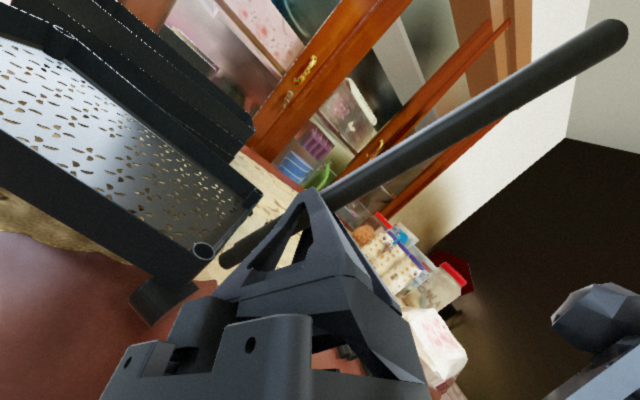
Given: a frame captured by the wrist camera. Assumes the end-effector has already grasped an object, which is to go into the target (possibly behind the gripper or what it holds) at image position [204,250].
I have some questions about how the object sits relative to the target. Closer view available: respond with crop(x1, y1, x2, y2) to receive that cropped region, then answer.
crop(170, 190, 270, 290)
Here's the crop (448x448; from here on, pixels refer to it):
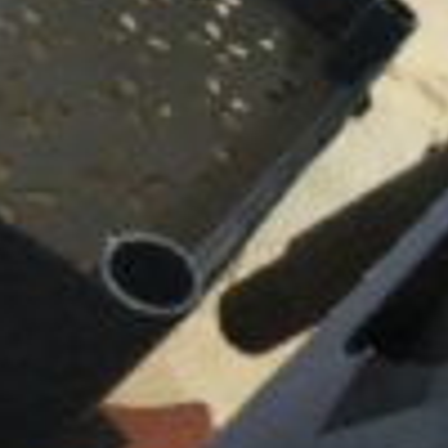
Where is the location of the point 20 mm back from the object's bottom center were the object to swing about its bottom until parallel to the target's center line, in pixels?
(318, 244)
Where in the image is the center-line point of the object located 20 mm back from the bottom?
(333, 270)
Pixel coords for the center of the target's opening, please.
(153, 273)
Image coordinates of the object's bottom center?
(248, 319)
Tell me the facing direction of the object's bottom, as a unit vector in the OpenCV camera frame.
[-0.83, 0.50, 0.25]
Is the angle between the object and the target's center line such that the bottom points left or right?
left
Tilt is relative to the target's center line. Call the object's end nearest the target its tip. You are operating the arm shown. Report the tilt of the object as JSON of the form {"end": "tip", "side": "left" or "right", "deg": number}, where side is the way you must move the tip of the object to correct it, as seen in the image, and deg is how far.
{"end": "tip", "side": "right", "deg": 13}
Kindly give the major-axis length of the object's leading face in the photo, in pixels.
78
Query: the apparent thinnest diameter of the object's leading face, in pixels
62
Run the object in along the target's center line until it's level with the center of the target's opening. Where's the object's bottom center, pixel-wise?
(237, 331)
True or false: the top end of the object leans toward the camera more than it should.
True
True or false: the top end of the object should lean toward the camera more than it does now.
False
